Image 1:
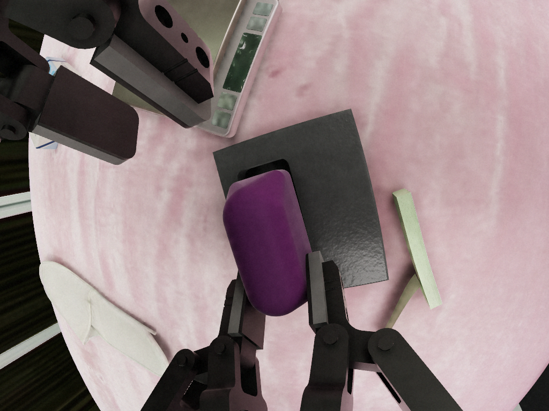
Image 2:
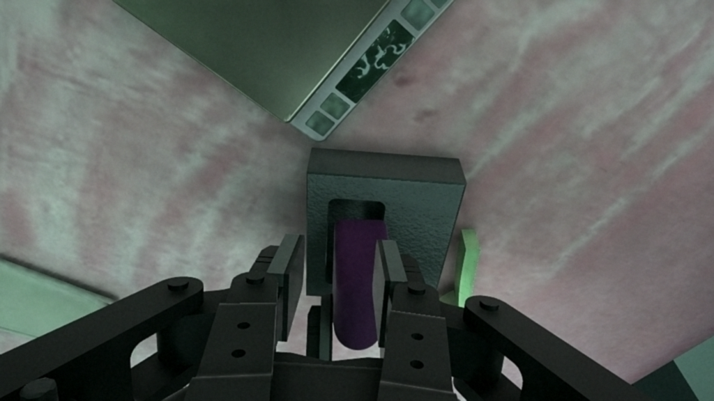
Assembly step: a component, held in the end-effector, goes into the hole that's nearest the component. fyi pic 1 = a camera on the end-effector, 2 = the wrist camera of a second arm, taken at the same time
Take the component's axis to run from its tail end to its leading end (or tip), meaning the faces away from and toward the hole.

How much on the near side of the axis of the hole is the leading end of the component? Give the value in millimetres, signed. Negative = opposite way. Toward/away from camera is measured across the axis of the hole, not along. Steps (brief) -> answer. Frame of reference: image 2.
Image 2: leading end at [357, 262], hole at [352, 246]
Image 1: leading end at [280, 233], hole at [276, 222]
Let g be the gap along the axis, d the offset away from image 2's camera, and s the offset to the right in image 2
s ≈ 3.0 mm
In image 2 it looks 9.1 mm out along the axis: 0.69 g + 0.73 d - 0.01 s = 9.1
In image 1 it looks 5.7 mm across the axis (down is positive): 0.91 d + 0.42 s = 5.7
Solving: g = 8.1 mm, d = 4.9 mm
Answer: -4.9

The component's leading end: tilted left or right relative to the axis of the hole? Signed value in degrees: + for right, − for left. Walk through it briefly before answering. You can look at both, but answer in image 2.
Leading end at [357, 262]
30 mm back along its center line: [360, 304]
If it were straight, that would be at [356, 304]
The difference has a component of 3.8 px right
At about 1.96 px/mm, that's 3.8 / 1.96 = 1.9 mm
Its tail end leans asin(1.9 / 30) = 4° that way, so its leading end points left
Answer: -4

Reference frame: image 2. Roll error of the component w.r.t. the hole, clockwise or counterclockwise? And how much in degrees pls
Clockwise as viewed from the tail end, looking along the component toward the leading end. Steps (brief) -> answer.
Across its leading end, its midline runs from [333, 262] to [381, 262]
Matched to the hole, that would run from [333, 262] to [381, 263]
So it's rolled about 1° counterclockwise
Answer: 1 degree counterclockwise

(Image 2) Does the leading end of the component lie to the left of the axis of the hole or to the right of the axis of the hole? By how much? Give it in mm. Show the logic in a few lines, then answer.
Leading end at [357, 262], hole at [352, 246]
Gap along the axis ≈ 8.1 mm
Pushed straight in, it lands at [357, 252]
Its miss has a component of 5.2 px right
Scale that way ≈ 1.73 px/mm
Offset = 5.2 / 1.73 = 3.0 mm
Answer: 3.0 mm right

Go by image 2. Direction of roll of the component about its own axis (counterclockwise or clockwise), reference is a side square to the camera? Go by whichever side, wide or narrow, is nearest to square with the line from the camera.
clockwise

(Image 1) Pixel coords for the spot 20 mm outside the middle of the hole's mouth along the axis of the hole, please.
[265, 232]

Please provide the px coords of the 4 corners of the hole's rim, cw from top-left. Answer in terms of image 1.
[235, 171], [286, 156], [317, 273], [267, 280]

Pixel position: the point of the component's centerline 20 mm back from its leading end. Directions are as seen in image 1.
[271, 245]

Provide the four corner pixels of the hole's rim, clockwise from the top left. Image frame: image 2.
[328, 197], [386, 201], [373, 287], [324, 283]

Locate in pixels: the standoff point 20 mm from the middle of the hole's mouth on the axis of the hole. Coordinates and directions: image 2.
[351, 271]

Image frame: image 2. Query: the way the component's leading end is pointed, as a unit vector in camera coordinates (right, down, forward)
[-0.04, -0.60, 0.80]

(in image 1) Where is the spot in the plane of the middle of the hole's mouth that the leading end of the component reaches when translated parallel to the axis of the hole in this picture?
[284, 229]

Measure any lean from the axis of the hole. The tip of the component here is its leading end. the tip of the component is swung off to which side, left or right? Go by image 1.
left

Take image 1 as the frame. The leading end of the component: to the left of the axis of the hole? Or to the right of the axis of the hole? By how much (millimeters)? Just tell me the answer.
4.4 mm right

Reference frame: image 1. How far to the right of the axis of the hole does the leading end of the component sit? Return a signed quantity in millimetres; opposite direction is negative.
4.4

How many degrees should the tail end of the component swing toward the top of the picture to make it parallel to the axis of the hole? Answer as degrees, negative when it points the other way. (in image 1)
-2
